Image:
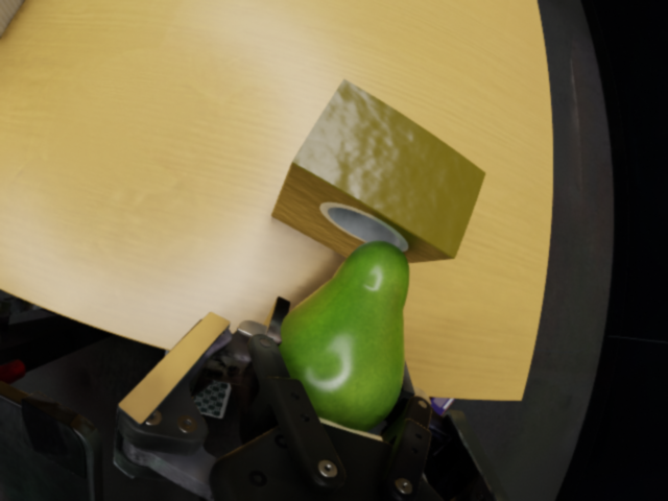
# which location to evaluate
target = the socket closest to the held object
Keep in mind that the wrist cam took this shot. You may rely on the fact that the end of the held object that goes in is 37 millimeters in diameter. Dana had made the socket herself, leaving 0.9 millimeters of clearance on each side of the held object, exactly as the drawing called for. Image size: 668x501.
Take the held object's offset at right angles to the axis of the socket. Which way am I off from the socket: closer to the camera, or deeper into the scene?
Deeper into the scene.
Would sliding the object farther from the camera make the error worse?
Yes
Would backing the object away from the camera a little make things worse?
Yes
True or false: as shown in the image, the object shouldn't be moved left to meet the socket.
False
